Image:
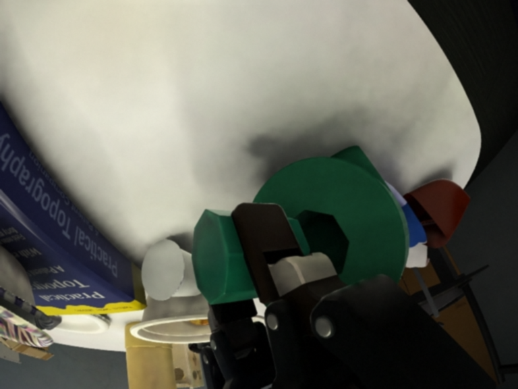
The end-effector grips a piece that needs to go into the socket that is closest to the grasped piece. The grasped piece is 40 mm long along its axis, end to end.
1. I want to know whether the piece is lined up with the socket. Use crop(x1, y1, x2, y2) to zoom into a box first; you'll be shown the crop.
crop(160, 120, 420, 380)
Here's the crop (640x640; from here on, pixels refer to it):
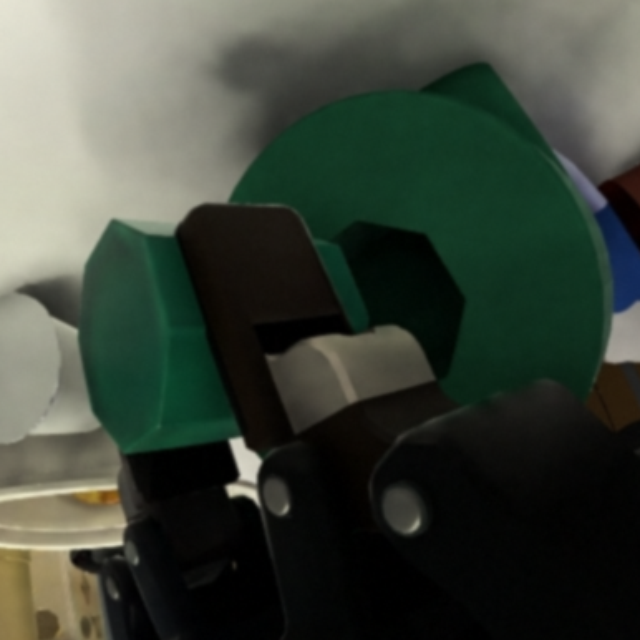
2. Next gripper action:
Swing the piece's rear end 6° toward the bottom of the picture and 17° nearer to the camera, pivoting on its leading end. Move the piece 10 mm nearer to the camera. Then push it straight in.
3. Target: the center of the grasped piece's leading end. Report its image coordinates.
[298, 327]
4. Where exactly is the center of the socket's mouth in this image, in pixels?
[372, 314]
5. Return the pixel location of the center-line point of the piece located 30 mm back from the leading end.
[163, 332]
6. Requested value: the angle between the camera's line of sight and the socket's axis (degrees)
26°
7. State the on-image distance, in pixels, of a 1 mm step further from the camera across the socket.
4.3
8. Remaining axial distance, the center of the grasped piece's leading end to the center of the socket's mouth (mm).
13 mm
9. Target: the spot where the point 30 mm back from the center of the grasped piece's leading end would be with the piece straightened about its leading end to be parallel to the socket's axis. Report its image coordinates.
[197, 344]
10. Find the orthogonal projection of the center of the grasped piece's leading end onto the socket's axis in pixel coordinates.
[342, 320]
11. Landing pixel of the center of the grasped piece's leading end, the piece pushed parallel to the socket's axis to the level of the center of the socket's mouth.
[331, 321]
